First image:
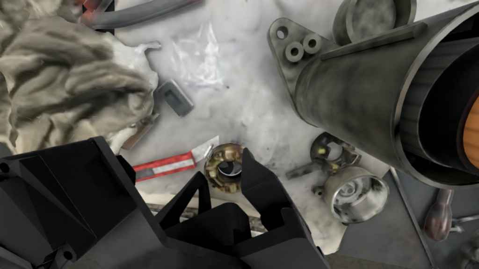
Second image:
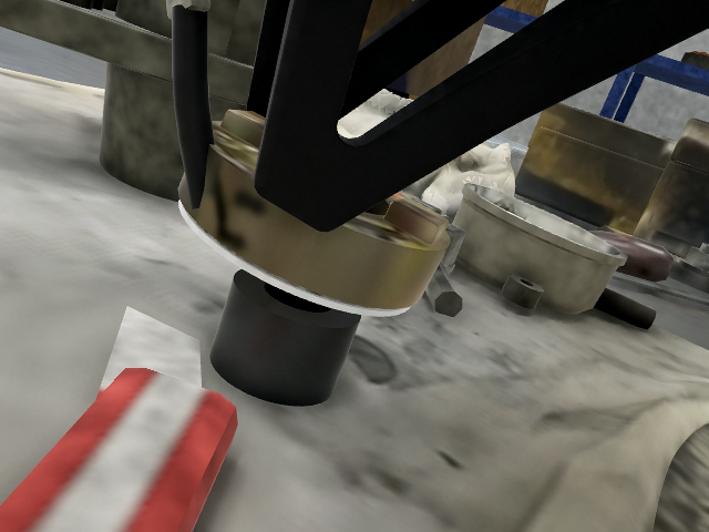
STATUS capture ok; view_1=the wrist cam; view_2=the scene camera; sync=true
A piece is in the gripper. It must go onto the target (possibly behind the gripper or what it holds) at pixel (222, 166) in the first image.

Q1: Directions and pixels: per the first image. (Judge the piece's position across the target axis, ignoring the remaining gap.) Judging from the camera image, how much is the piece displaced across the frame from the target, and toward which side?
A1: 9.2 mm toward the right

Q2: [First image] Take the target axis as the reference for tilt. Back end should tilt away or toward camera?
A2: toward

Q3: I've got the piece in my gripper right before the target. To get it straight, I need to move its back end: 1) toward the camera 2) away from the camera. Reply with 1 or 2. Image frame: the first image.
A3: 1

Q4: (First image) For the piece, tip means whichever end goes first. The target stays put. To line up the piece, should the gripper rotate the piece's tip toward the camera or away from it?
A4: Rotate the tip 6° away from the camera.

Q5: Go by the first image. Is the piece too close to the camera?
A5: Yes.
